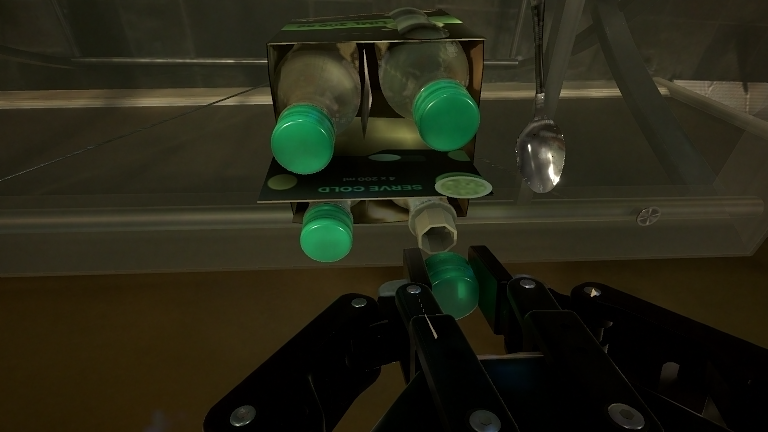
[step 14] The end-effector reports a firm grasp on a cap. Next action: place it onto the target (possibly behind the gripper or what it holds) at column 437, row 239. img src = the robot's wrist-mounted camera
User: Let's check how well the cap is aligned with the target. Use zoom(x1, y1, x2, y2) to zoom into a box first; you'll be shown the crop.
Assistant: zoom(380, 220, 500, 340)
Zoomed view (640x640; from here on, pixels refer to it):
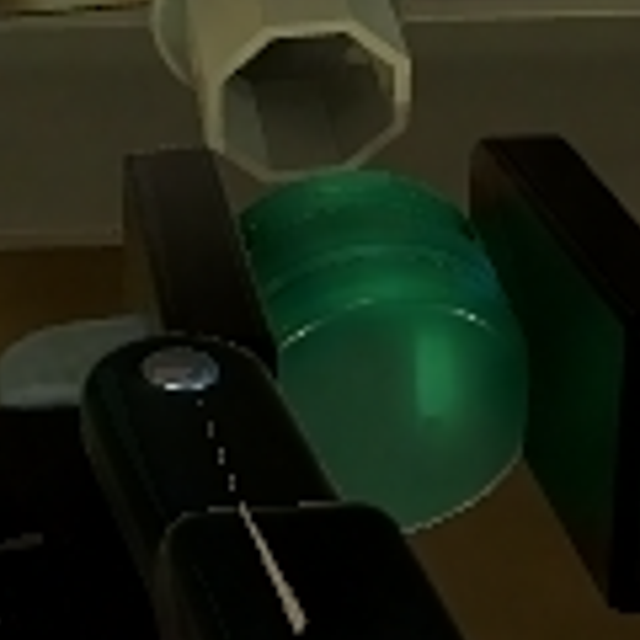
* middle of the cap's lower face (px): (338, 290)
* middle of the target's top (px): (307, 104)
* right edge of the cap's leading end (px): (485, 251)
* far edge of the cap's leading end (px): (369, 400)
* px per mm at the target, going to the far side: 8.2
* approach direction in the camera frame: [-0.06, -0.58, 0.81]
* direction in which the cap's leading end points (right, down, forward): [-0.05, -0.47, 0.88]
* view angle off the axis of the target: 41°
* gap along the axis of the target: 0.0223 m
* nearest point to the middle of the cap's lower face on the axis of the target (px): (353, 271)
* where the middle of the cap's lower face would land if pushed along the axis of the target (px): (293, 123)
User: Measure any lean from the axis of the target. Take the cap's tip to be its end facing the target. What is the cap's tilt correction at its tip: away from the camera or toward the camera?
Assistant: The tip needs 7° toward the camera.
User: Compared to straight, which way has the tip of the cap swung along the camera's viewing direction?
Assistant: Away from the camera
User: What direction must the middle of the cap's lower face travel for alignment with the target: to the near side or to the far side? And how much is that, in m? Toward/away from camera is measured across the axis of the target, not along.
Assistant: 0.0018 m to the near side
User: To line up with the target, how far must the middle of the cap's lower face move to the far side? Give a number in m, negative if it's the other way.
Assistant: -0.0018
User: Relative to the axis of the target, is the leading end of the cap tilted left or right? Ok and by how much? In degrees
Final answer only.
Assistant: 2° left
